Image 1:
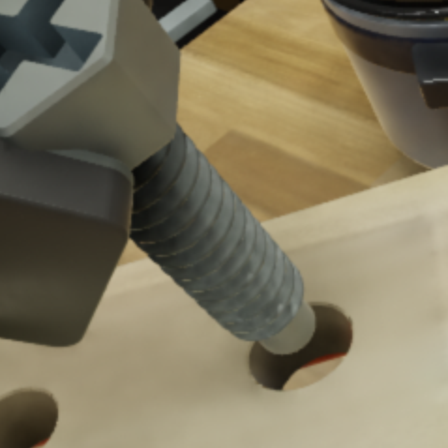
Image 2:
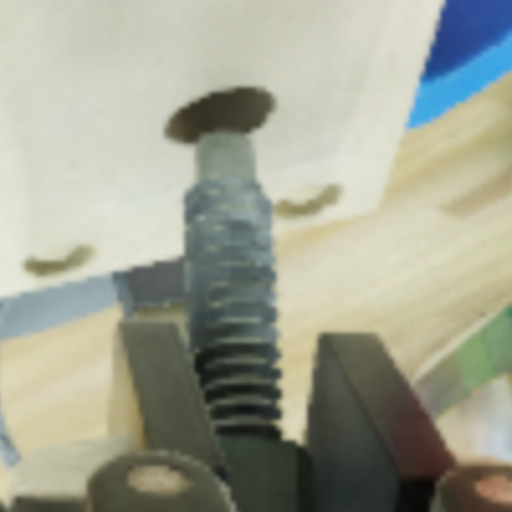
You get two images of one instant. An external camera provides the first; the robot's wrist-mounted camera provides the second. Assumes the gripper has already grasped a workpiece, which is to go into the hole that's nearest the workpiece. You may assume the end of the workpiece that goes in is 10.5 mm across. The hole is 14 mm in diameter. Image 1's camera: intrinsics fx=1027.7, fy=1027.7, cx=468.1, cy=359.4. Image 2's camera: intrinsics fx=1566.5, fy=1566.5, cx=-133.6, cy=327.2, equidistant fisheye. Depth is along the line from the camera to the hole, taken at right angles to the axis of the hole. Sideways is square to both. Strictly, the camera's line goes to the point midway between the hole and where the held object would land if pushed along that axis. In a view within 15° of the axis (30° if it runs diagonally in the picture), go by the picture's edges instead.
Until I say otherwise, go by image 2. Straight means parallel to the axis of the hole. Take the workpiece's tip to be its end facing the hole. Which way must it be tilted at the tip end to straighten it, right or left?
left

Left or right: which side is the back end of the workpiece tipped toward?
Left

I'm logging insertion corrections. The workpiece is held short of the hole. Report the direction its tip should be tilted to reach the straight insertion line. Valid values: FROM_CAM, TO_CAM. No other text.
TO_CAM

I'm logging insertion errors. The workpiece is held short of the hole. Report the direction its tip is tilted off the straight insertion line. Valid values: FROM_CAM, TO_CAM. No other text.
FROM_CAM

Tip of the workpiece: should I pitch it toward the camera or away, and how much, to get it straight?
Toward, 6°
